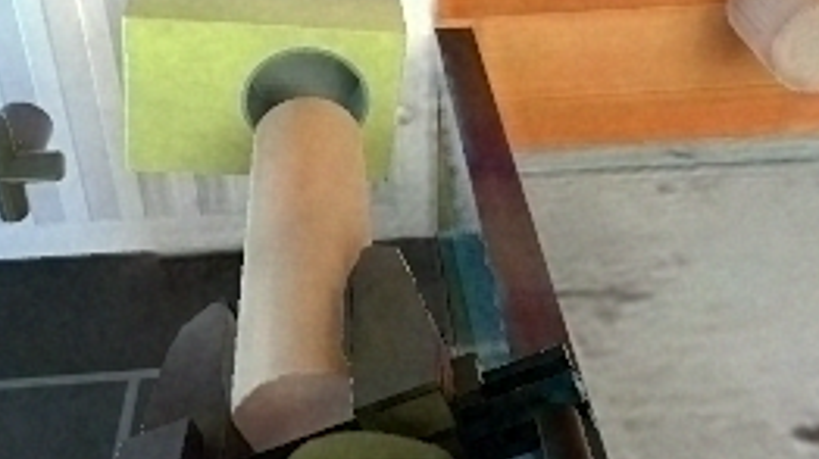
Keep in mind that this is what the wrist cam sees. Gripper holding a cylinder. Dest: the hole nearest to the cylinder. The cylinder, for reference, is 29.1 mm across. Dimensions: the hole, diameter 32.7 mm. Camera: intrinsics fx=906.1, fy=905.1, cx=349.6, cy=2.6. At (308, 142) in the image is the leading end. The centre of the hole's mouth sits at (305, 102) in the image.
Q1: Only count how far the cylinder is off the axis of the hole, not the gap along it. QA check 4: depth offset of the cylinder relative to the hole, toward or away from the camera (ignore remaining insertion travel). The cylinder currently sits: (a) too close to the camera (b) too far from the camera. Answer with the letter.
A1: b
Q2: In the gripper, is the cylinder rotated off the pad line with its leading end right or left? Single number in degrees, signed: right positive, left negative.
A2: 0
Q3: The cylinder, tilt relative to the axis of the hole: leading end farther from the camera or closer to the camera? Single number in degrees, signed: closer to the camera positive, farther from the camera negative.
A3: -1
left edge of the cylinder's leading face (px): (253, 143)
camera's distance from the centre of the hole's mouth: 25.2 cm
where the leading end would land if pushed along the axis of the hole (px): (307, 122)
